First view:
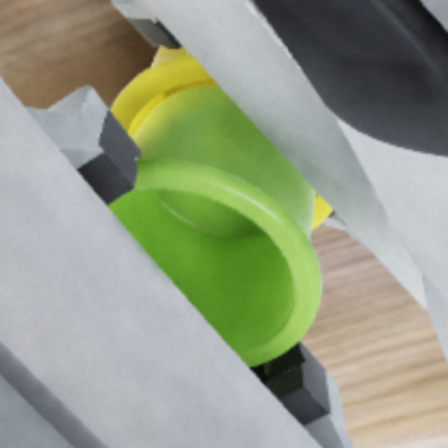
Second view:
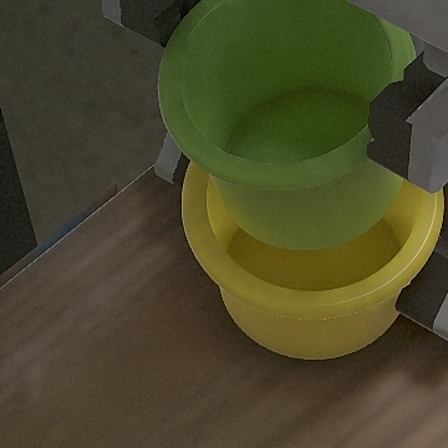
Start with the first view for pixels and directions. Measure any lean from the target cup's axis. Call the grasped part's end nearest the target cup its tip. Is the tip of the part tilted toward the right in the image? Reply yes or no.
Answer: yes

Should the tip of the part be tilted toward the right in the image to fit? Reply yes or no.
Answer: no

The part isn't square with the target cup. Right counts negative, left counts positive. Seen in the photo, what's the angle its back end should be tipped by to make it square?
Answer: -7°

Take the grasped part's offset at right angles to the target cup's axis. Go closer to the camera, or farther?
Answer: Farther.

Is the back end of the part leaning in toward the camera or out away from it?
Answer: toward

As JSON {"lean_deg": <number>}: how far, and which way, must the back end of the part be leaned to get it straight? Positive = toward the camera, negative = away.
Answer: {"lean_deg": -2}

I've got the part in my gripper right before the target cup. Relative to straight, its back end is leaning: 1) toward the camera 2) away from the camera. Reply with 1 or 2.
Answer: 1
